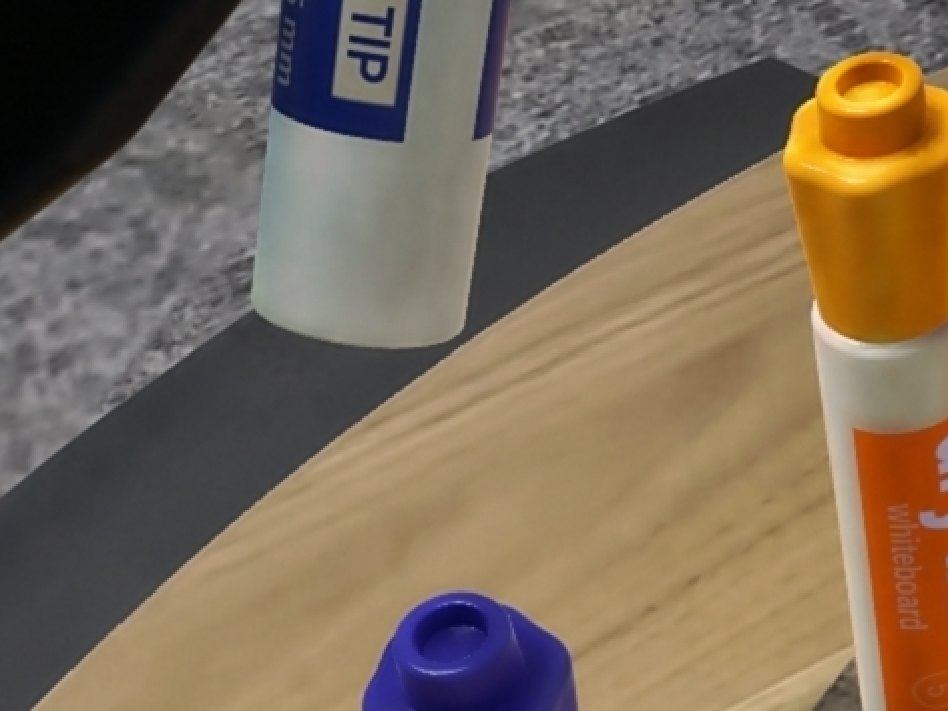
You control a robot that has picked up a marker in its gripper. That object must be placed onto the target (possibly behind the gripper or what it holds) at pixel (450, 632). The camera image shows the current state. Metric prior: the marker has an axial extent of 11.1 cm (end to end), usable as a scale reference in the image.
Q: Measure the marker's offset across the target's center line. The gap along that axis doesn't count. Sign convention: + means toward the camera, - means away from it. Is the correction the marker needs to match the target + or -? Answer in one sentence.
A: The correction is +.

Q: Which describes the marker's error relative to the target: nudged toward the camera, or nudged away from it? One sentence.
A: It's nudged away from the camera.

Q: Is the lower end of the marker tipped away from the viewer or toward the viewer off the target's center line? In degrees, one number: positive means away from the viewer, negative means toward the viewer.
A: -19

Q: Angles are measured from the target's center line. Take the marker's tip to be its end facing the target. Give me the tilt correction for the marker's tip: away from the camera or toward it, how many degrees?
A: Away from the camera, 19°

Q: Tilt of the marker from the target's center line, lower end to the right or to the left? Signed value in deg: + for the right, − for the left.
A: -23

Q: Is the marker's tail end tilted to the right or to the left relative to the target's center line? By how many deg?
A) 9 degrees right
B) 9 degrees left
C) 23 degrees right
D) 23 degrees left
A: C
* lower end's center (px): (357, 314)
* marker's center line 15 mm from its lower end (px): (380, 131)
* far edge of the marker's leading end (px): (333, 282)
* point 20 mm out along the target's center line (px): (400, 468)
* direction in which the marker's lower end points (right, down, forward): [-0.11, 0.88, 0.46]
